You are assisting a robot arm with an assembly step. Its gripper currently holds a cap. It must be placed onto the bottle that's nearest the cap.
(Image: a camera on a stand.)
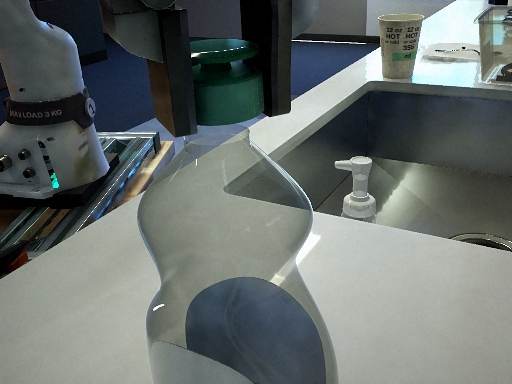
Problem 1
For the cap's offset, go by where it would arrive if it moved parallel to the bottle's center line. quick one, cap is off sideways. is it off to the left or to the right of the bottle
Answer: to the right
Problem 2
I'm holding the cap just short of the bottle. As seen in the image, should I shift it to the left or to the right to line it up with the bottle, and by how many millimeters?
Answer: To the left, 1.8 mm
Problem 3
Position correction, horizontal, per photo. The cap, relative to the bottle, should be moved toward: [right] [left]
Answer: Left
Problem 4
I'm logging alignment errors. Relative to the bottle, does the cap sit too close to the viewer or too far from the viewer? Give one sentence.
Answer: It sits too close to the viewer.
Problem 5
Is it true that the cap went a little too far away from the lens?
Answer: No
